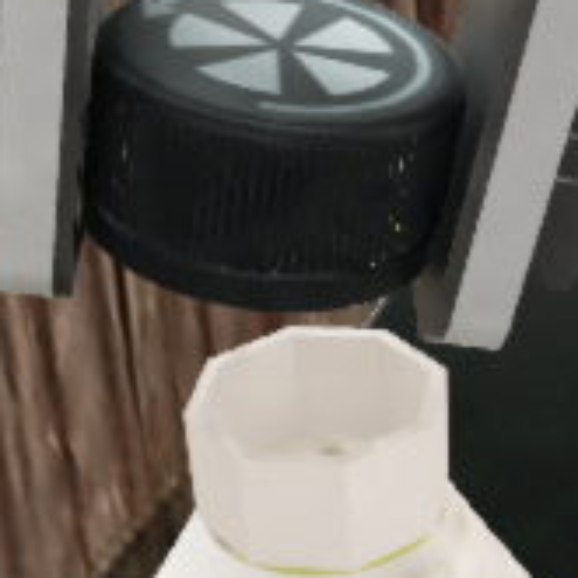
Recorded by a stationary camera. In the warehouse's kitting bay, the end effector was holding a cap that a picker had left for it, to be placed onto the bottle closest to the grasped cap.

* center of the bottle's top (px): x=316, y=390
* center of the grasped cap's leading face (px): x=256, y=216
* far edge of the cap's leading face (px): x=252, y=135
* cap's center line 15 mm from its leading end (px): x=280, y=58
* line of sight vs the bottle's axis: 58 degrees
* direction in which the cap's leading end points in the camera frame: [-0.10, 0.79, 0.60]
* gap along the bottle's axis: 20.9 mm
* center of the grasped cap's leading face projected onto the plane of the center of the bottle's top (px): x=277, y=414
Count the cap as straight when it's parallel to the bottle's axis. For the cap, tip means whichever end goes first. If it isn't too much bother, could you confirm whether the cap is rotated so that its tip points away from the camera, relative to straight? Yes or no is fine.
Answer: Yes
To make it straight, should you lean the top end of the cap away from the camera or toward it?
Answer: away
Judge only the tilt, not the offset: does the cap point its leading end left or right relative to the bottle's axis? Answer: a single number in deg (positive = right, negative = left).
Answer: -13
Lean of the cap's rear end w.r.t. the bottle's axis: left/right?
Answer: right
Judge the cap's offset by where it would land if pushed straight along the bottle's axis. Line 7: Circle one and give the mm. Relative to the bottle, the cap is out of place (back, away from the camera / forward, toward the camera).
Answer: Forward, toward the camera, 3.5 mm
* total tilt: 13 degrees
